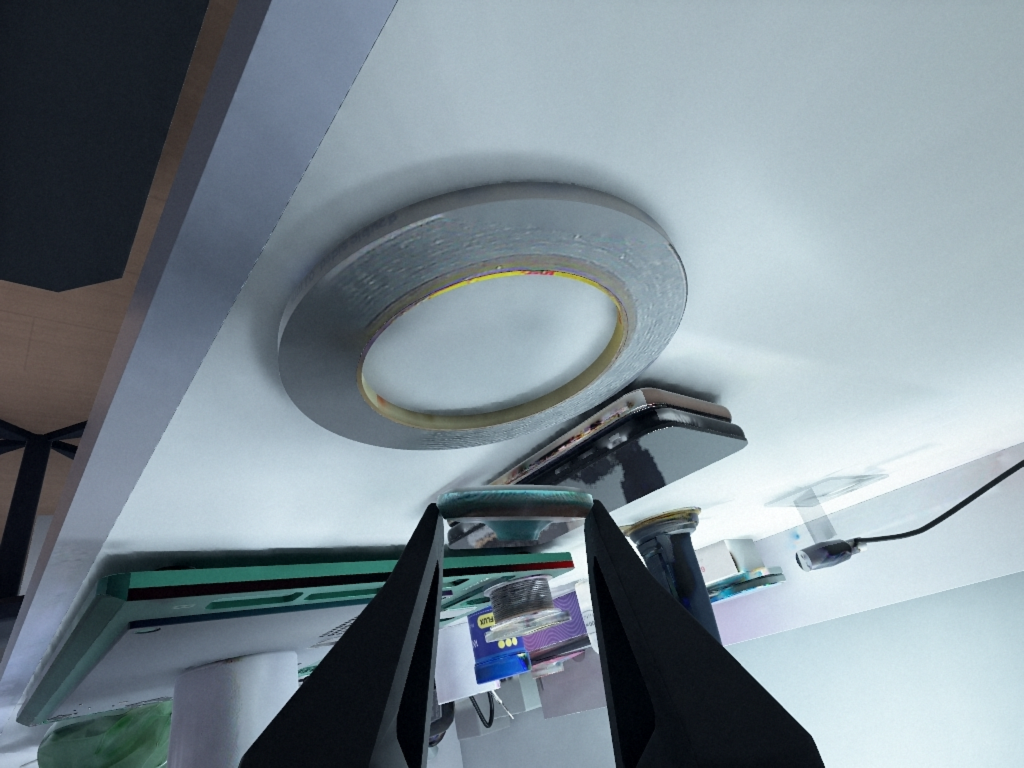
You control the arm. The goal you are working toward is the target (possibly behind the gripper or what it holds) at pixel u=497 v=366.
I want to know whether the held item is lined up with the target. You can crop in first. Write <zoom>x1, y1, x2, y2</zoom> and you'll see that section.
<zoom>280, 170, 730, 620</zoom>
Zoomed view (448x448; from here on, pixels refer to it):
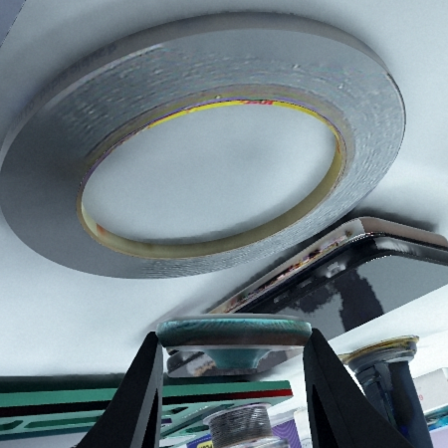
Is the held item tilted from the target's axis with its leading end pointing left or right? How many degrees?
right, 14°
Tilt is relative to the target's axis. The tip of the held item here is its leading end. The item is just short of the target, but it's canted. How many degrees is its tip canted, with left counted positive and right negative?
-14°
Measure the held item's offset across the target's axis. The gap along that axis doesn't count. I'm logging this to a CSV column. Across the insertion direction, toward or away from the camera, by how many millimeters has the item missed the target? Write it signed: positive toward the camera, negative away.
-9.1
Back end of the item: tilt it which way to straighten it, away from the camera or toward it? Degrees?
Toward the camera, 13°
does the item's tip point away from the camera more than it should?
no
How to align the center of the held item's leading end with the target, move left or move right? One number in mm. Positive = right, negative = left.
4.0
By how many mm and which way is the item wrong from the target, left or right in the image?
4.0 mm left
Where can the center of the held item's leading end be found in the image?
[233, 317]
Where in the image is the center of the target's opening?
[216, 196]
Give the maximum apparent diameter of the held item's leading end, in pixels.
145 px
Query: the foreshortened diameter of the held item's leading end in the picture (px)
13 px
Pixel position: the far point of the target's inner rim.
[229, 250]
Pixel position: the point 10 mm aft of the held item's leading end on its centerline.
[233, 354]
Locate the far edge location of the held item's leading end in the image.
[239, 323]
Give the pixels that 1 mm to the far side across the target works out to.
1.7
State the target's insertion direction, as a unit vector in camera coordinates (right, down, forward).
[-0.23, -0.84, 0.49]
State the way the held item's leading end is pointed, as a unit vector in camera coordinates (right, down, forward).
[-0.01, -0.96, 0.28]
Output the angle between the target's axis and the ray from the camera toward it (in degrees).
58°
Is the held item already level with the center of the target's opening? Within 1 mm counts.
no
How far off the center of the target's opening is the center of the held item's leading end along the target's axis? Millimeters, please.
35.2 mm
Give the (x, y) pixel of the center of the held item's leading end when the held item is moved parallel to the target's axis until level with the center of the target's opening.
[207, 213]
